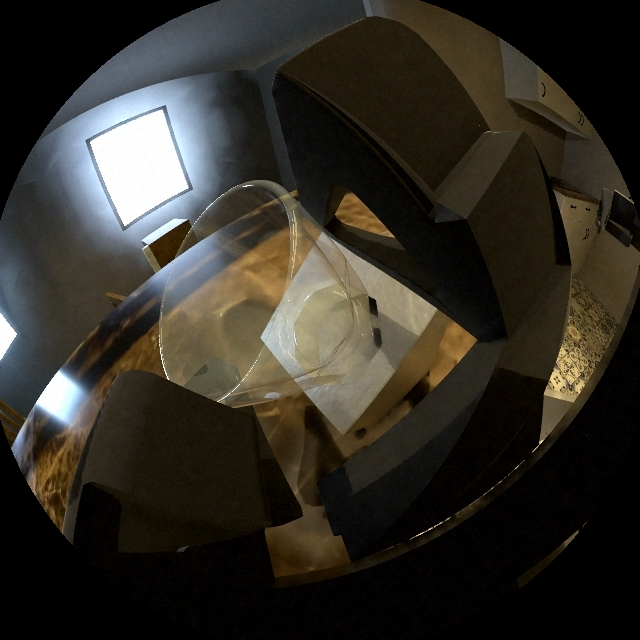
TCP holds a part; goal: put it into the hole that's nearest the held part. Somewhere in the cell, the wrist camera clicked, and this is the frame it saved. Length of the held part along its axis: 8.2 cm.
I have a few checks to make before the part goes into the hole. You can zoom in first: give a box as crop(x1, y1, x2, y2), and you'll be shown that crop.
crop(80, 150, 460, 530)
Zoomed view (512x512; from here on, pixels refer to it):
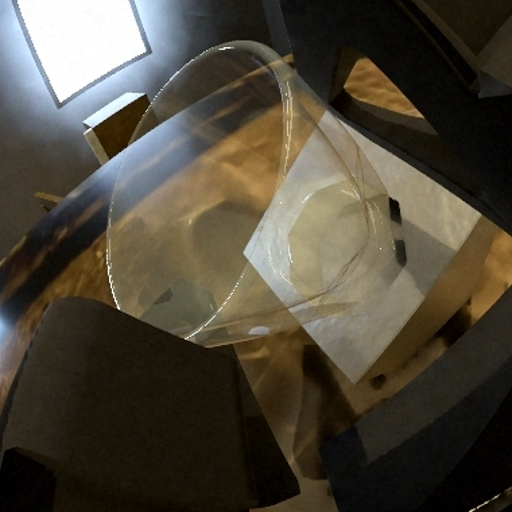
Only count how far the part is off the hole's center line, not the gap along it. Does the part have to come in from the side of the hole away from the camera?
No
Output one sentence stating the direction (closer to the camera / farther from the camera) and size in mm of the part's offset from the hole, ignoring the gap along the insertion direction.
The part is 6 mm closer to the camera.
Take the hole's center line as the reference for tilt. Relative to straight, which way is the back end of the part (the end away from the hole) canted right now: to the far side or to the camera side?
Camera side
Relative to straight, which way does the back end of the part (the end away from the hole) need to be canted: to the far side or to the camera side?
Far side
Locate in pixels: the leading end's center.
(330, 237)
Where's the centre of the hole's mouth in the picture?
(339, 246)
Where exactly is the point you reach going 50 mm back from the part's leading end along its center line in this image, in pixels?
(251, 210)
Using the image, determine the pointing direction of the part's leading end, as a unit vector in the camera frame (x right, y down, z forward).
[0.51, 0.19, 0.84]
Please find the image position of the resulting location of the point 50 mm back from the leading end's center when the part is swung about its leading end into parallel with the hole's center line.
(240, 209)
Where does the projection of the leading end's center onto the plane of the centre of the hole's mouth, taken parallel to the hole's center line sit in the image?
(350, 243)
